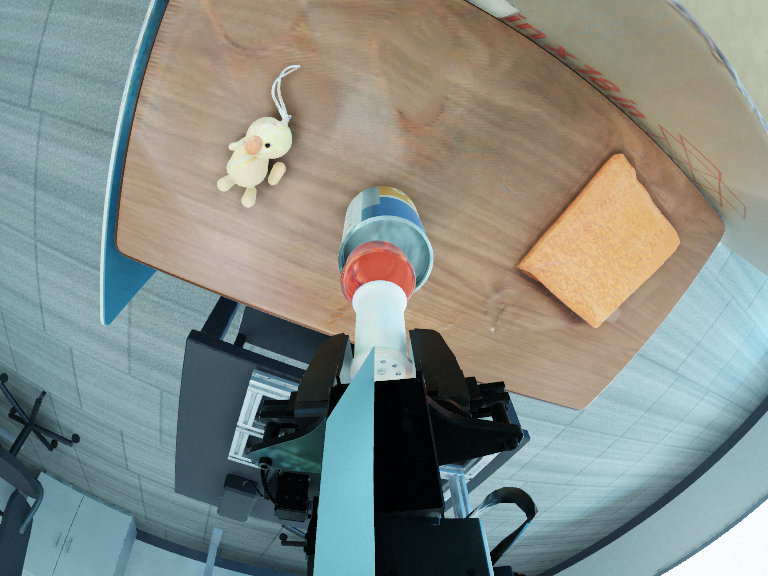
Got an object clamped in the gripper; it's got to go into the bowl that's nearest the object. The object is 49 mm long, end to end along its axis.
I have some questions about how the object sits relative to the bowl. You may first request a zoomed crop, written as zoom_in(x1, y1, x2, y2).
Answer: zoom_in(250, 190, 470, 410)
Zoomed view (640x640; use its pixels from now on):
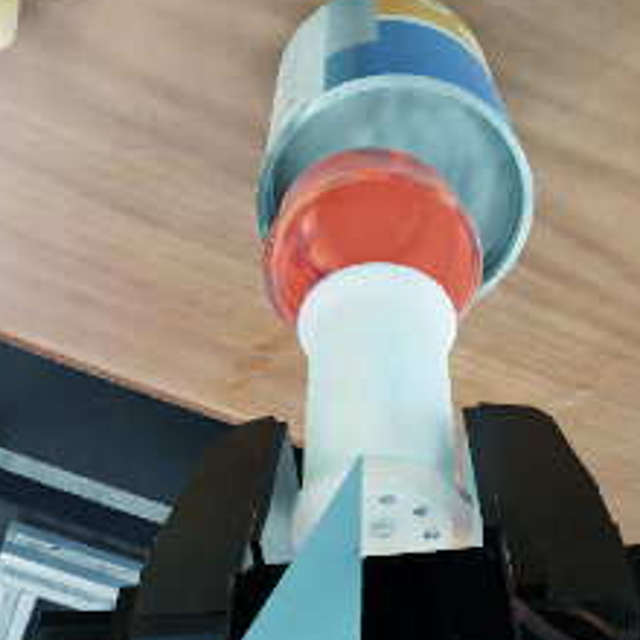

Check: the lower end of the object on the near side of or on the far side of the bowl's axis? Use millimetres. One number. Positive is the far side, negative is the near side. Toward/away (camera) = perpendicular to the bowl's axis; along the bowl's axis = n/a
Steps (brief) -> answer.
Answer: Leading end at (377, 324), bowl at (373, 271)
Gap along the axis ≈ 29.7 mm
Pushed straight in, it lands at (372, 247)
Its miss has a component of 23.7 px to the near side
Scale that way ≈ 4.13 px/mm
Offset = 23.7 / 4.13 = 5.7 mm
Final answer: -5.7

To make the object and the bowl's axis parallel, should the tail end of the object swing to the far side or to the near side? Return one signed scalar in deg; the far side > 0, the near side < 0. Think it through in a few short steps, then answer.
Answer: Leading end at (377, 324)
30 mm back along its center line: (380, 443)
If it were straight, that would be at (382, 423)
The difference has a component of 20.7 px to the far side
At about 4.74 px/mm, that's 20.7 / 4.74 = 4.4 mm
Its tail end leans asin(4.4 / 30) = 8° that way, so its leading end points to the near side
Final answer: -8

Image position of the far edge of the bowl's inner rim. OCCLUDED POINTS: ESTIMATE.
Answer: (377, 354)

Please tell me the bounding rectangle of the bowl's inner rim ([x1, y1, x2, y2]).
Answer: [273, 181, 472, 353]

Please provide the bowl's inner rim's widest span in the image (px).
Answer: 200 px

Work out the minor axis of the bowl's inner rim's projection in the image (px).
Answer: 172 px

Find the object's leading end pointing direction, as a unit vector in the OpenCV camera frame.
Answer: [-0.02, -0.63, 0.78]
